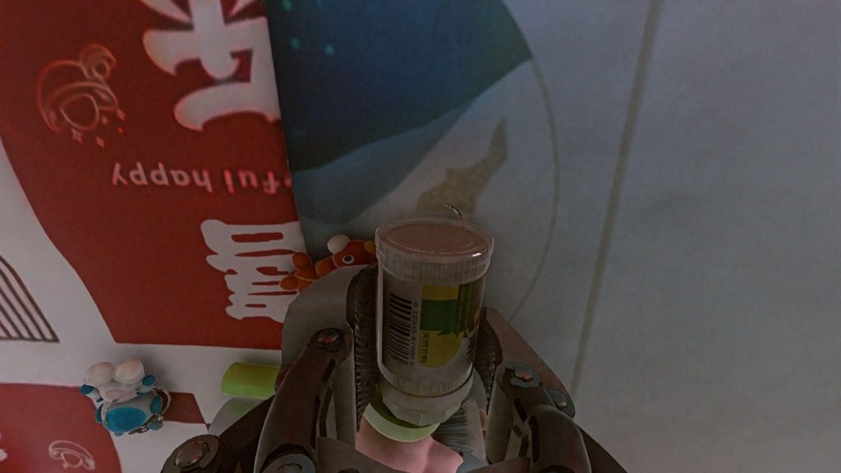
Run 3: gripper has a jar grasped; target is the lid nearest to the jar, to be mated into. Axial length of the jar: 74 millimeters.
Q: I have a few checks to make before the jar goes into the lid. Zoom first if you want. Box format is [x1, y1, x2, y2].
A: [270, 153, 590, 473]
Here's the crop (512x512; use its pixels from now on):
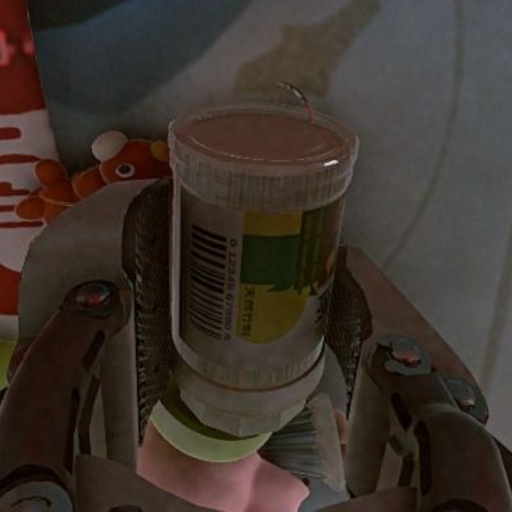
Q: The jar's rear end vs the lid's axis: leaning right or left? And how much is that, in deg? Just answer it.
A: Left, 13°
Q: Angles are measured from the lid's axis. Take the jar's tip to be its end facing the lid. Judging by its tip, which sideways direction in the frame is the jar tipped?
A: Right
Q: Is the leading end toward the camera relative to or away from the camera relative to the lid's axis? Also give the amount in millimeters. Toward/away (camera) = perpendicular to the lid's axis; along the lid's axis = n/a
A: Toward, 4.3 mm
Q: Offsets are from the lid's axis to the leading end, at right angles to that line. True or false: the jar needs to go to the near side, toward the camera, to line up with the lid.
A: False
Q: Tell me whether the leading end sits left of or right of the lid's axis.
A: Right
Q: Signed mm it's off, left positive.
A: -6.8 mm
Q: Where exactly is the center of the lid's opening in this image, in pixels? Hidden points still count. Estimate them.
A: x=220, y=367
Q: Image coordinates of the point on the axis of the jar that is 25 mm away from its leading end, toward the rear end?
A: x=249, y=302
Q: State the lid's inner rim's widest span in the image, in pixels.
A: 132 px
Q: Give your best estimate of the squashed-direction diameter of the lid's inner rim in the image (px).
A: 105 px
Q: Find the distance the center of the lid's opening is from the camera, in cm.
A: 15.6 cm
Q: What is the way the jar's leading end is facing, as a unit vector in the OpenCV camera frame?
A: [-0.06, 0.93, 0.35]
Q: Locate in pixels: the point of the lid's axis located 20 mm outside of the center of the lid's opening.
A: x=239, y=318
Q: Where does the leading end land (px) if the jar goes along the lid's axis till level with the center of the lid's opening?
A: x=236, y=389
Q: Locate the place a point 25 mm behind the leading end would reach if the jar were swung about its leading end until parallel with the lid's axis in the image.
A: x=271, y=307
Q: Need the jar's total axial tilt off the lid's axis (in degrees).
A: 14°
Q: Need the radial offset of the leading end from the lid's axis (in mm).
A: 8.1 mm
